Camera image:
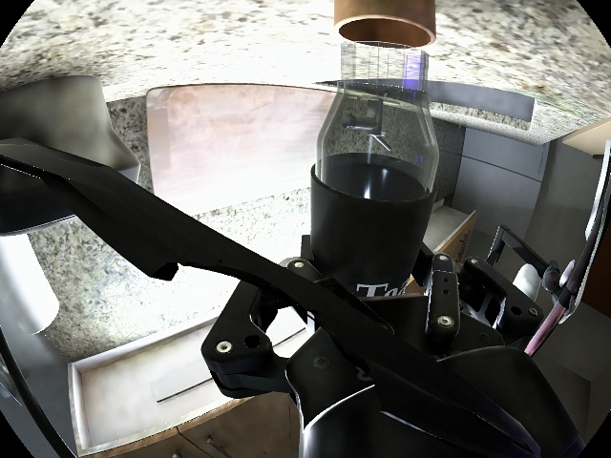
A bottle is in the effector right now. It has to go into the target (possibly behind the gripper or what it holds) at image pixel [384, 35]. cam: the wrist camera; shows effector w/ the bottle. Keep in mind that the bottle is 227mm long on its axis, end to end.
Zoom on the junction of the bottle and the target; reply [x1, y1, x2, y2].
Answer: [160, 0, 540, 380]
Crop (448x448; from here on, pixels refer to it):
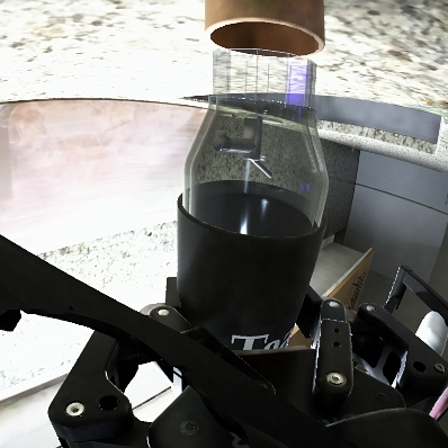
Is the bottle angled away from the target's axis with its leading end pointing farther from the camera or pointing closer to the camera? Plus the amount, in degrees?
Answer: 9 degrees closer
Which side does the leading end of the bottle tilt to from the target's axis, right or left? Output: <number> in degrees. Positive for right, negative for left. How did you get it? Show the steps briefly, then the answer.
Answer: Leading end at (264, 57)
50 mm back along its center line: (256, 174)
If it were straight, that would be at (256, 178)
The difference has a component of 1.0 px left
At about 2.41 px/mm, that's 1.0 / 2.41 = 0.4 mm
Its back end leans asin(0.4 / 50) = 0° that way
So: 0
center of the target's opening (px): (264, 41)
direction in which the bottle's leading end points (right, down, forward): [-0.01, -0.82, -0.58]
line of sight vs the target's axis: 70 degrees
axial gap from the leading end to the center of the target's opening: 6.9 mm
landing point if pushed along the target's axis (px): (264, 41)
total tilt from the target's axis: 9 degrees
